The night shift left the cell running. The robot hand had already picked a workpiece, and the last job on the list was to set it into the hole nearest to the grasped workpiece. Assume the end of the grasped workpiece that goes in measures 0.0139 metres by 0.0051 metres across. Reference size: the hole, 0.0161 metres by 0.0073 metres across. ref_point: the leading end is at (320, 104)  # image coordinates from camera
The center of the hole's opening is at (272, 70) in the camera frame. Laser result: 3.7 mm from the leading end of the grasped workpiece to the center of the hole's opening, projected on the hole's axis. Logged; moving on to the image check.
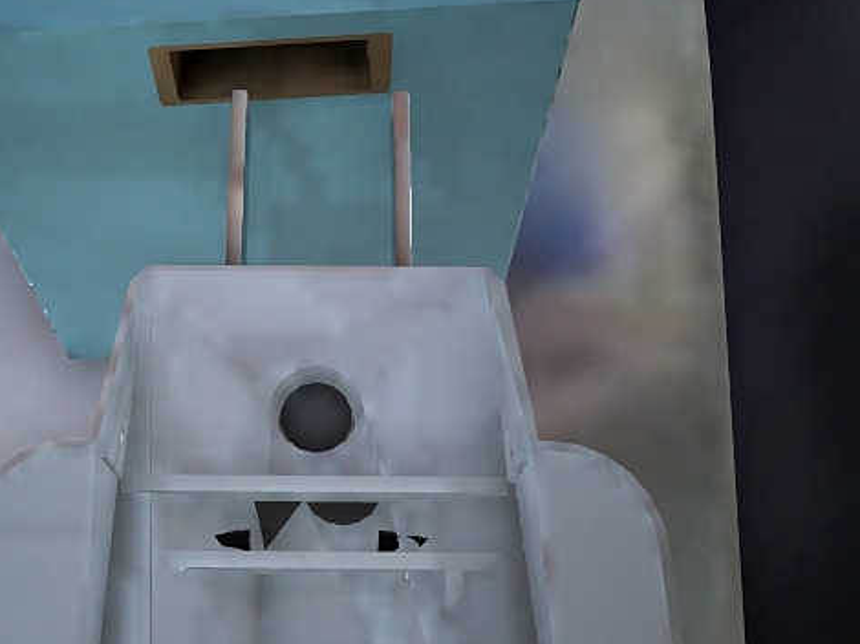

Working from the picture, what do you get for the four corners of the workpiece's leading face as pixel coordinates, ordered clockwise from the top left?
(231, 88), (409, 89), (405, 120), (235, 119)

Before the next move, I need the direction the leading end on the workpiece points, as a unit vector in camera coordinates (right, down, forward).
[0.01, -0.93, 0.36]

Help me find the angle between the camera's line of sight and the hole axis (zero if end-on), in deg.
56 degrees

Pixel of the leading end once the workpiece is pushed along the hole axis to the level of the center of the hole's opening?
(317, 66)

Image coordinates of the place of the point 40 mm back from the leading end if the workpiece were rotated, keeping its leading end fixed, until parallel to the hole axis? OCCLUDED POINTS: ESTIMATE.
(355, 612)

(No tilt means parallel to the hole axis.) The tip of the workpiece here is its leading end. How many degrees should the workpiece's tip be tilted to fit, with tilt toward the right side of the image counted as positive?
-4°

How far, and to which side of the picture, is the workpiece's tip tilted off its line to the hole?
4° to the right

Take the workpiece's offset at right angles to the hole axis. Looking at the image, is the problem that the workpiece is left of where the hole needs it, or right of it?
It's right of it.

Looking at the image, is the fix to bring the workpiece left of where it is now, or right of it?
The fix is to bring it left.

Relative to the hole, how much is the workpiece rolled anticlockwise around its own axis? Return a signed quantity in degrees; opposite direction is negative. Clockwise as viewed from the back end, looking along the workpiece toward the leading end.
-1

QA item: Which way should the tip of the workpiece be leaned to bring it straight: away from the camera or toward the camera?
The tip should be leaned 3° away from the camera.

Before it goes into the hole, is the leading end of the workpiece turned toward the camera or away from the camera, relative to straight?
toward
